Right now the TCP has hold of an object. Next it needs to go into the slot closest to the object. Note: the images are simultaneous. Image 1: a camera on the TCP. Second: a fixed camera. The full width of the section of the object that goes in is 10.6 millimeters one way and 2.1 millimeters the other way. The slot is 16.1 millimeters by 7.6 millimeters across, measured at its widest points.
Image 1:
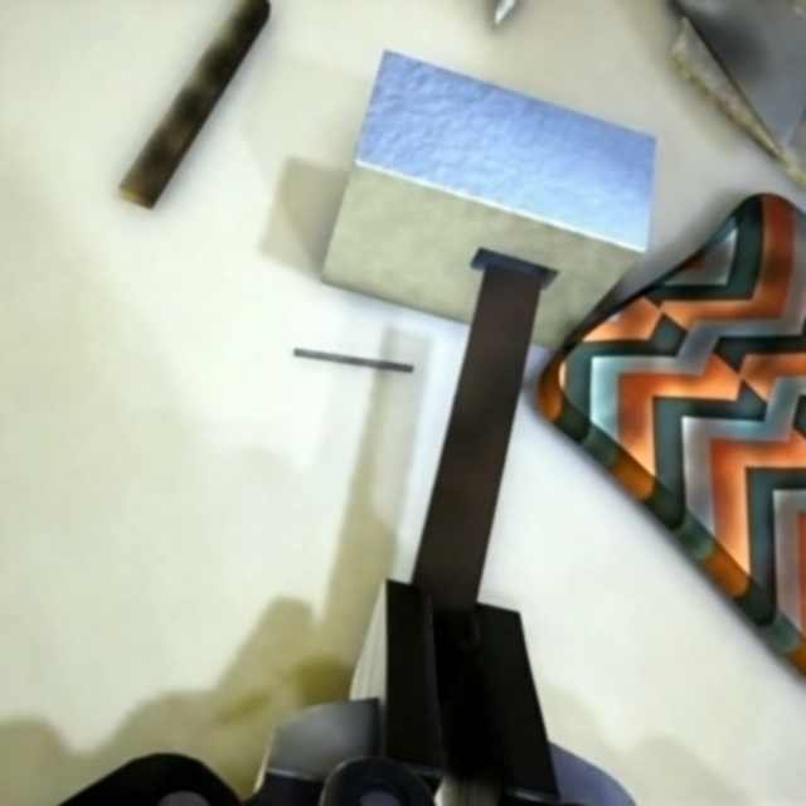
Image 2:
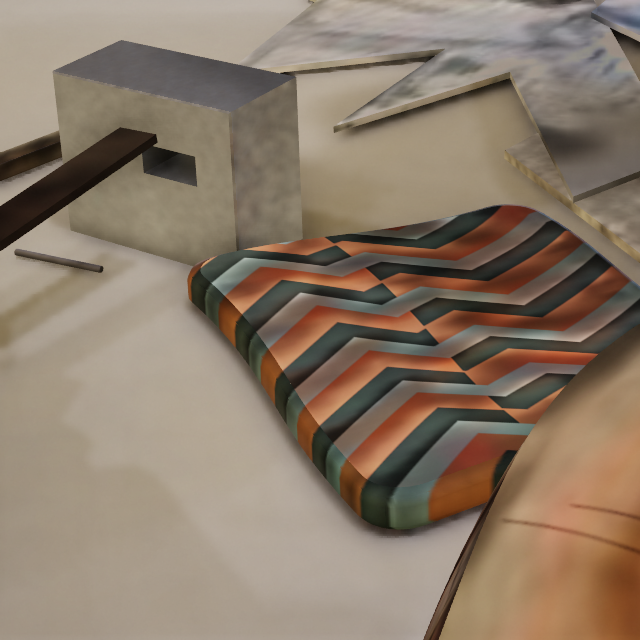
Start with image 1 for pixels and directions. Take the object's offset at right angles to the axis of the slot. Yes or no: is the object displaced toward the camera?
Yes

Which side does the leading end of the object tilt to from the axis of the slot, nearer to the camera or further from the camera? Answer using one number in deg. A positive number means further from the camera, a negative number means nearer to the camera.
-6

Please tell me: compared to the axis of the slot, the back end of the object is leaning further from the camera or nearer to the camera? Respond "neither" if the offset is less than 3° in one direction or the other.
further

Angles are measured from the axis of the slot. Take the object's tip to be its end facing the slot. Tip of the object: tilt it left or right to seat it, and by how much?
Left by 2°
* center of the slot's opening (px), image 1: (513, 269)
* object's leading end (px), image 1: (514, 270)
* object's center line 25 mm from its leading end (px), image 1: (486, 400)
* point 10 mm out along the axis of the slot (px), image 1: (505, 314)
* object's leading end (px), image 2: (139, 134)
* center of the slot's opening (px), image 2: (169, 164)
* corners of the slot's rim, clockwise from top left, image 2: (141, 143), (195, 156), (197, 186), (143, 172)
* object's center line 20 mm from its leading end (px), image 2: (82, 173)
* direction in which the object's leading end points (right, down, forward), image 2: [0.56, -0.51, 0.65]
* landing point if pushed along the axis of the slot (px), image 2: (158, 124)
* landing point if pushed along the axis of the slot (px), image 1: (519, 239)
